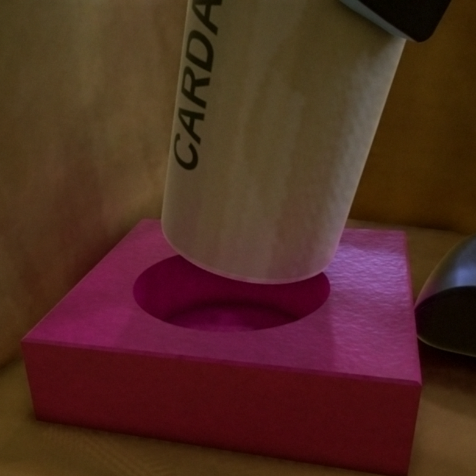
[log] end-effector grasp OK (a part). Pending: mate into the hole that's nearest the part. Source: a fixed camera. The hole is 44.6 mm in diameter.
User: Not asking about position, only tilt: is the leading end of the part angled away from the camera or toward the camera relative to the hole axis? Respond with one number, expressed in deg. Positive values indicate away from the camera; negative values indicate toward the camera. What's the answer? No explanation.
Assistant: 8
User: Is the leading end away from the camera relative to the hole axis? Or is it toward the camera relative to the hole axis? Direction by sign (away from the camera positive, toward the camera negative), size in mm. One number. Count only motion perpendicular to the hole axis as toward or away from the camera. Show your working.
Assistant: Leading end at [246, 236], hole at [230, 283]
Gap along the axis ≈ 9.5 mm
Pushed straight in, it lands at [246, 275]
Its miss has a component of 8.3 px away from the camera
Scale that way ≈ 1.81 px/mm
Offset = 8.3 / 1.81 = 4.6 mm
Answer: 4.6
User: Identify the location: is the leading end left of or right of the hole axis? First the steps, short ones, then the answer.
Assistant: Leading end at [246, 236], hole at [230, 283]
Gap along the axis ≈ 9.5 mm
Pushed straight in, it lands at [246, 275]
Its miss has a component of 16.8 px right
Scale that way ≈ 4.34 px/mm
Offset = 16.8 / 4.34 = 3.9 mm
Answer: right
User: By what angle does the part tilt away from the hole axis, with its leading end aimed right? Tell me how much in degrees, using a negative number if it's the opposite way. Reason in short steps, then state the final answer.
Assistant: Leading end at [246, 236]
30 mm back along its center line: [276, 105]
If it were straight, that would be at [246, 98]
The difference has a component of 28.7 px right
At about 5.03 px/mm, that's 28.7 / 5.03 = 5.7 mm
Its tail end leans asin(5.7 / 30) = 11° that way, so its leading end points left
Answer: -11
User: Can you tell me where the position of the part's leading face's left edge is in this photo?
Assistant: [161, 223]
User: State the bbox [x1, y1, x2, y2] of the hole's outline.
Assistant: [132, 247, 330, 331]
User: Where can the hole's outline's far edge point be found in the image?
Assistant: [230, 247]
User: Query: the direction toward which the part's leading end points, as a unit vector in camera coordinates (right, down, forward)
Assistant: [-0.13, 0.79, 0.60]
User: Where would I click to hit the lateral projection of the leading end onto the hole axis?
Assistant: [229, 244]
